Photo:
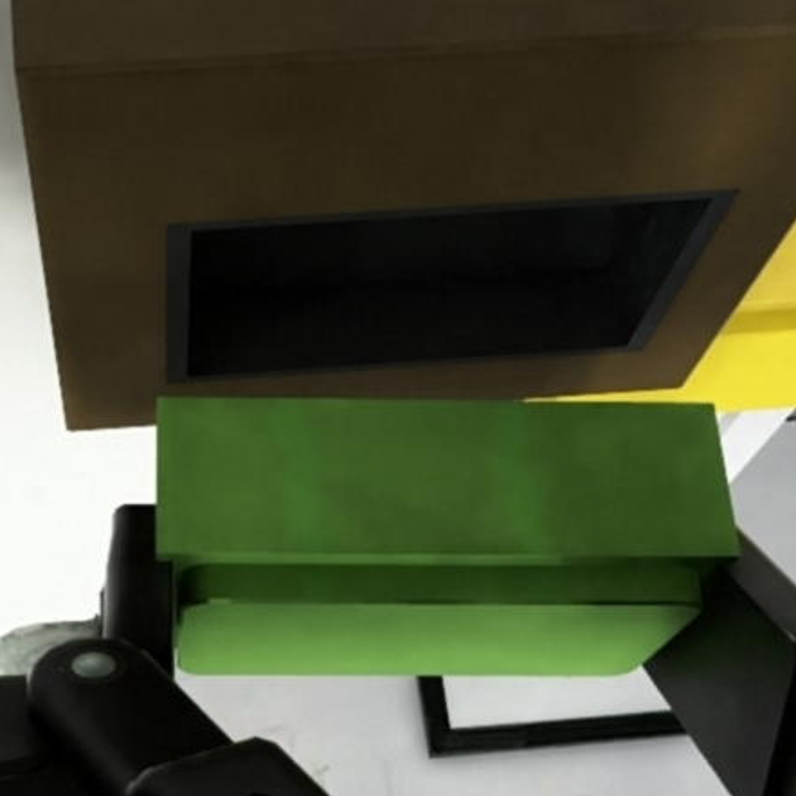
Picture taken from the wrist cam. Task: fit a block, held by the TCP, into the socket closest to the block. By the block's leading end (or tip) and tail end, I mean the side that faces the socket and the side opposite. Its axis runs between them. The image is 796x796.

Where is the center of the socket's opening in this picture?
(429, 294)
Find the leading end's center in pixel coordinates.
(411, 463)
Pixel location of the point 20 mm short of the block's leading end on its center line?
(422, 612)
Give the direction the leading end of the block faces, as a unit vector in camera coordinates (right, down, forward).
[-0.01, -0.93, 0.37]
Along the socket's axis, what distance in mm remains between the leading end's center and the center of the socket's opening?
25.3 mm
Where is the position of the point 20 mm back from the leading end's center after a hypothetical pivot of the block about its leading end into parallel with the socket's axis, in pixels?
(437, 610)
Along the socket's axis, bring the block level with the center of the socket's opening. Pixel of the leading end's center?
(381, 296)
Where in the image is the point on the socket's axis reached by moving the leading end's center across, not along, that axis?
(462, 460)
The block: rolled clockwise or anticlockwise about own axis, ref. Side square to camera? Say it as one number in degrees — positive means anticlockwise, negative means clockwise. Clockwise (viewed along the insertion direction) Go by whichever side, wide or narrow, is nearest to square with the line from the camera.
-13
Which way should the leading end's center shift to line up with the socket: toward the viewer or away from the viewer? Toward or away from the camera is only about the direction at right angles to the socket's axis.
Away
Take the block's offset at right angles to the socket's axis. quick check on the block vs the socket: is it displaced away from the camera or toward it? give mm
toward the camera, 2.1 mm
